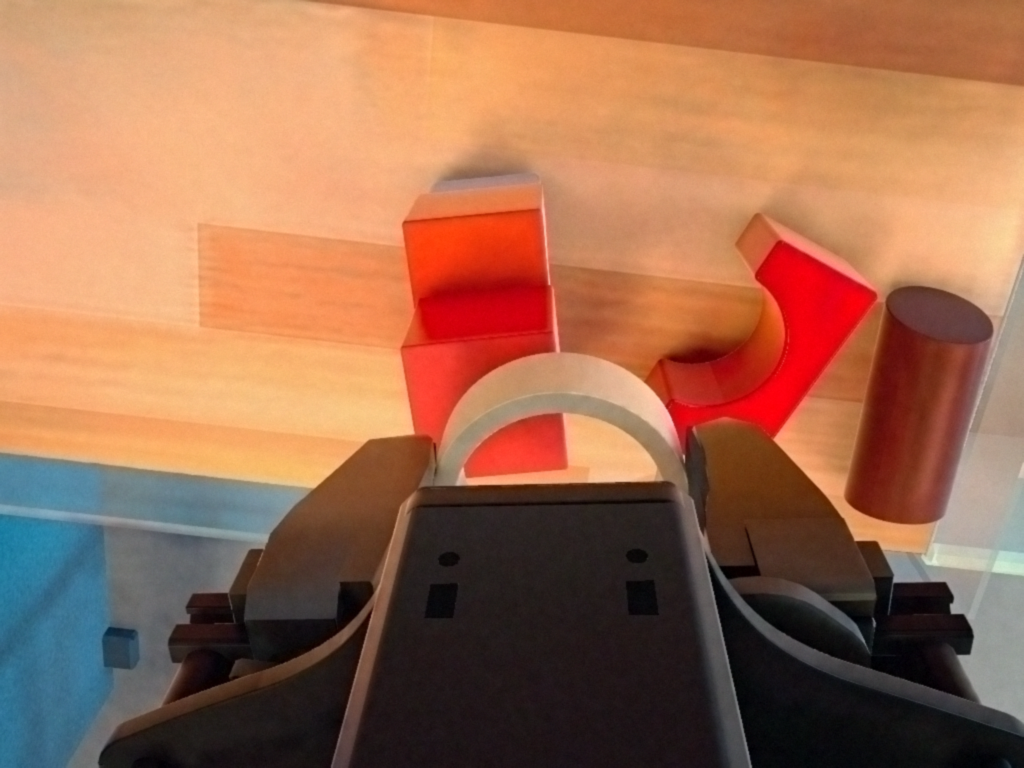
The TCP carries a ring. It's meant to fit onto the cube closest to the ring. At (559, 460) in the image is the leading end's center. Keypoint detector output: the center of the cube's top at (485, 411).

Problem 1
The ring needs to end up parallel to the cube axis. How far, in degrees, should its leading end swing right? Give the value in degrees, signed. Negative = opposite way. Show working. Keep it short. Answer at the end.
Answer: Leading end at (559, 460)
10 mm back along its center line: (559, 491)
If it were straight, that would be at (560, 489)
The difference has a component of 0.4 px left
At about 6.17 px/mm, that's 0.4 / 6.17 = 0.1 mm
Its back end leans asin(0.1 / 10) = 1° that way, so its leading end points right
So: -1
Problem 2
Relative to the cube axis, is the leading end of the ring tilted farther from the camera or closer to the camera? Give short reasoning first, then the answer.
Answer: If it were straight, the ring would be seen about 28° from end-on
It's seen about 30° from end-on
Its back end leans 30 - 28 = 2° farther from the camera, so its leading end points closer to the camera
So: Closer
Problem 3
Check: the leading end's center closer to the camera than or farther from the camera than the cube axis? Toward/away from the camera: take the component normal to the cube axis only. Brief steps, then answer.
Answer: Leading end at (559, 460), cube at (485, 411)
Gap along the axis ≈ 20.8 mm
Pushed straight on, it lands at (558, 409)
Its miss has a component of 6.0 px closer to the camera
Scale that way ≈ 4.74 px/mm
Offset = 6.0 / 4.74 = 1.3 mm
So: Closer
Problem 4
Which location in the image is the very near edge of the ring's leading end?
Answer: (568, 351)
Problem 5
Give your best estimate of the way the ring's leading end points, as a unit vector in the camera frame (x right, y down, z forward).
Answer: [0.04, -0.43, 0.90]
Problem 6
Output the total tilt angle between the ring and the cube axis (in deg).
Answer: 2
